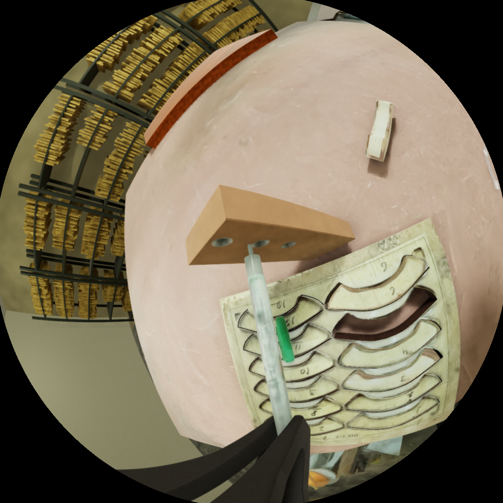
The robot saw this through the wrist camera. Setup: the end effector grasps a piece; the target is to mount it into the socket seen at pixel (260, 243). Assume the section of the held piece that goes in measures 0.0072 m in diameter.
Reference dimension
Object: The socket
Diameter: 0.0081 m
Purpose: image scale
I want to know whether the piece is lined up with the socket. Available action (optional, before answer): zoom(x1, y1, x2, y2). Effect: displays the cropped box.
zoom(190, 220, 290, 320)
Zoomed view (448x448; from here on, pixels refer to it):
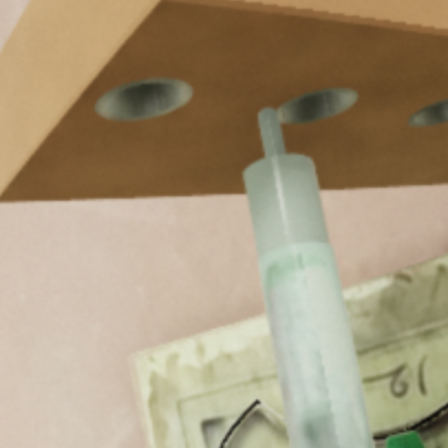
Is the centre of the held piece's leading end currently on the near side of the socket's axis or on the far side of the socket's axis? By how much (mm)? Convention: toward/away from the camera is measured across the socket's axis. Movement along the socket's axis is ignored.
8.6 mm to the near side
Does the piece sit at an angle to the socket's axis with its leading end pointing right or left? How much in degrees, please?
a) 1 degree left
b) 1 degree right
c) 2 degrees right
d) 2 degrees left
c
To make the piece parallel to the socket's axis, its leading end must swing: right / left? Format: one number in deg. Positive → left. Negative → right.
2
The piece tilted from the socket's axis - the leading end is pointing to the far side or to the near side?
Far side
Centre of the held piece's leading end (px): (266, 108)
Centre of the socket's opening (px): (316, 106)
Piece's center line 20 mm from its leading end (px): (301, 290)
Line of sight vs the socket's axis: 70 degrees
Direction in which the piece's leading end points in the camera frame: [-0.17, -0.88, 0.43]
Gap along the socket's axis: 1.9 mm
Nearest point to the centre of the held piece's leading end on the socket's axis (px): (320, 121)
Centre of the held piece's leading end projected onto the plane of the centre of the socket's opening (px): (262, 92)
